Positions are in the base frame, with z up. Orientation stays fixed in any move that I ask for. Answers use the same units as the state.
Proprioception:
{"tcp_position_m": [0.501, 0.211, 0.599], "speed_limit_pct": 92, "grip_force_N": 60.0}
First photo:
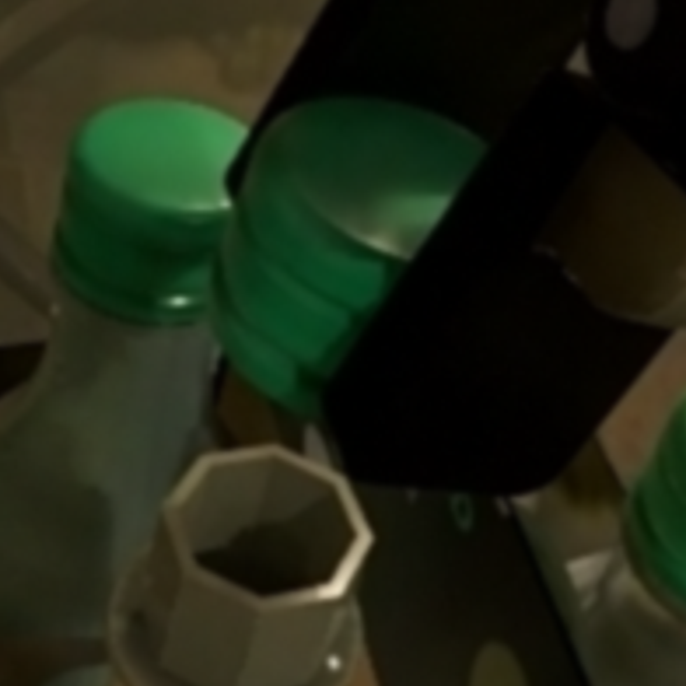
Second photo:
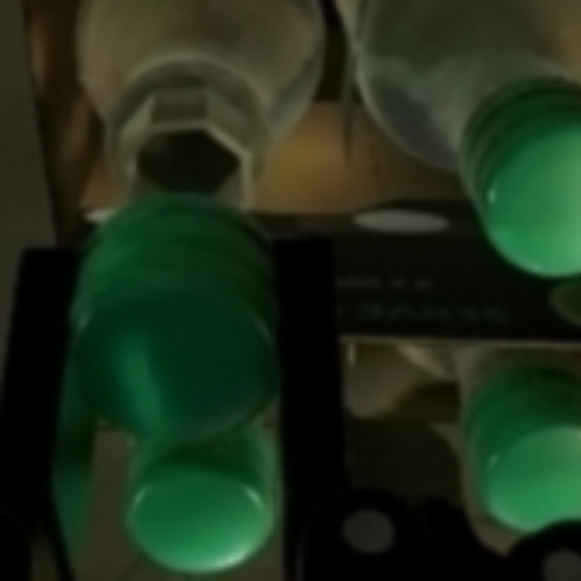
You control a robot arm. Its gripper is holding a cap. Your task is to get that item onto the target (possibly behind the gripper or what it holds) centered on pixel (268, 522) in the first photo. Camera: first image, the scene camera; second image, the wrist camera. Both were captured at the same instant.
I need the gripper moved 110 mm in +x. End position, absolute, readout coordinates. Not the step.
[0.611, 0.211, 0.599]
